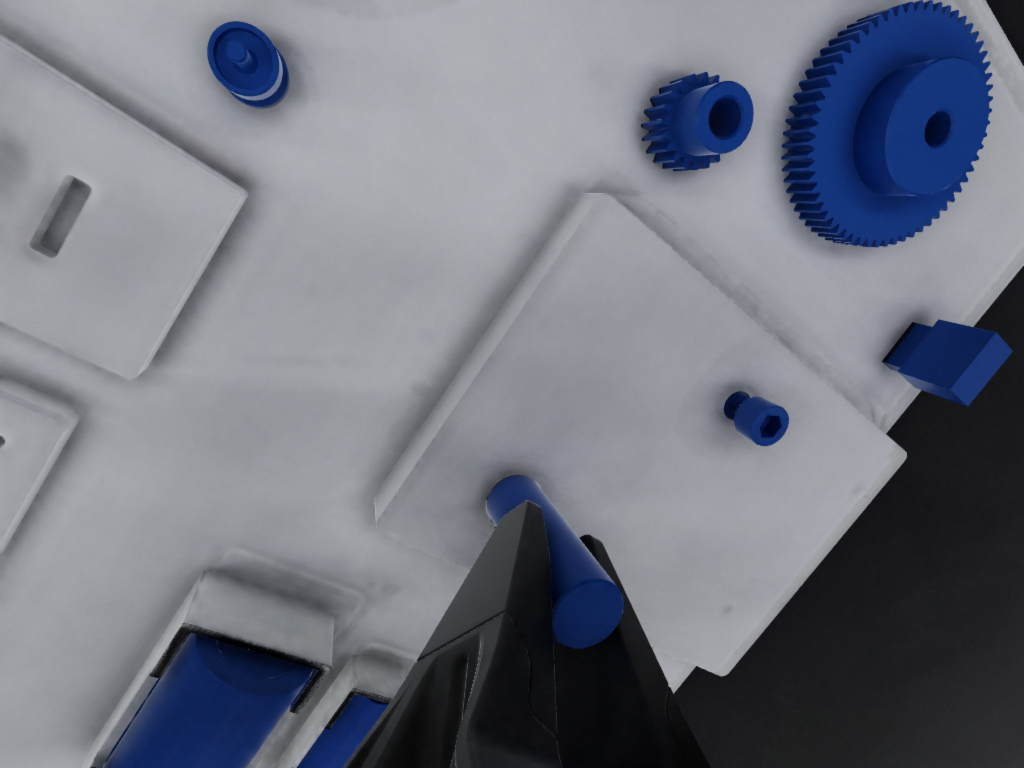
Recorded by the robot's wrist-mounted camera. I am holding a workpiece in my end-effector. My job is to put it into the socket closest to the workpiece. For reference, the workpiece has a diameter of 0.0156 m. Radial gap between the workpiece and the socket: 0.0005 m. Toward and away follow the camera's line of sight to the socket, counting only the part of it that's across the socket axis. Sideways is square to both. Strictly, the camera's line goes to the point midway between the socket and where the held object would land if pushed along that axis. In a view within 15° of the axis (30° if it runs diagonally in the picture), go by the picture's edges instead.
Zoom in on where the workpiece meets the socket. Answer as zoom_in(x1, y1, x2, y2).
zoom_in(380, 390, 650, 660)
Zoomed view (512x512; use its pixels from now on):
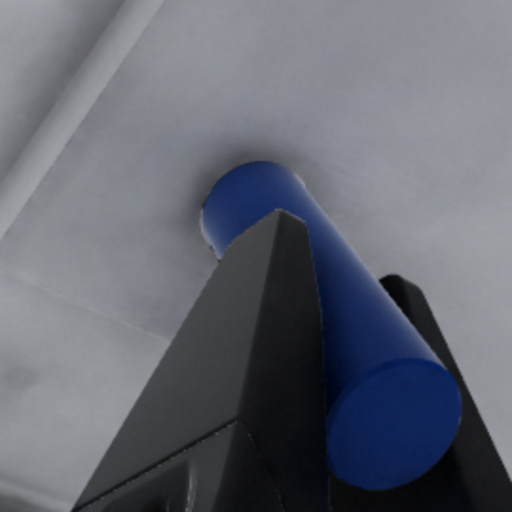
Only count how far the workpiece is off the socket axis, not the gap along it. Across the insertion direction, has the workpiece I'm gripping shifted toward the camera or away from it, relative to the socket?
It has shifted toward the camera.
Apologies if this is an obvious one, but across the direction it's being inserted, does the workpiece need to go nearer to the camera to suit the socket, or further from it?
further
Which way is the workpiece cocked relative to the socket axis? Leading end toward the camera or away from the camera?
Away
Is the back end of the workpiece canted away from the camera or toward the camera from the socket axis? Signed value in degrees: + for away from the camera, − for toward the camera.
-3
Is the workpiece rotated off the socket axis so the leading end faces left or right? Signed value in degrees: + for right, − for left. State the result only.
-3
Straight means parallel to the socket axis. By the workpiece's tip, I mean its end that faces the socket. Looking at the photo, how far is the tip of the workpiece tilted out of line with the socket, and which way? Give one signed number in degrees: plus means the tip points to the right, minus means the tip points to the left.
-3°
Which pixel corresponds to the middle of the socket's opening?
[255, 214]
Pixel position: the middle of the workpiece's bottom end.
[253, 209]
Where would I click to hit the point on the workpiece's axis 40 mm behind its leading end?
[360, 374]
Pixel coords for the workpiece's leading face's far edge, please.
[274, 249]
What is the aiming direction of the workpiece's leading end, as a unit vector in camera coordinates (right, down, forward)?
[-0.29, -0.26, 0.92]
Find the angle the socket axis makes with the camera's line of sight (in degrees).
35 deg
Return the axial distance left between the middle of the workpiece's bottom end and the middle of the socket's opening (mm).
3.3 mm
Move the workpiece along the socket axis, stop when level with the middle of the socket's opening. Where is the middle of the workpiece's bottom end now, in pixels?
[247, 197]
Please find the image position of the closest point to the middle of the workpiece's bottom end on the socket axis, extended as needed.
[261, 225]
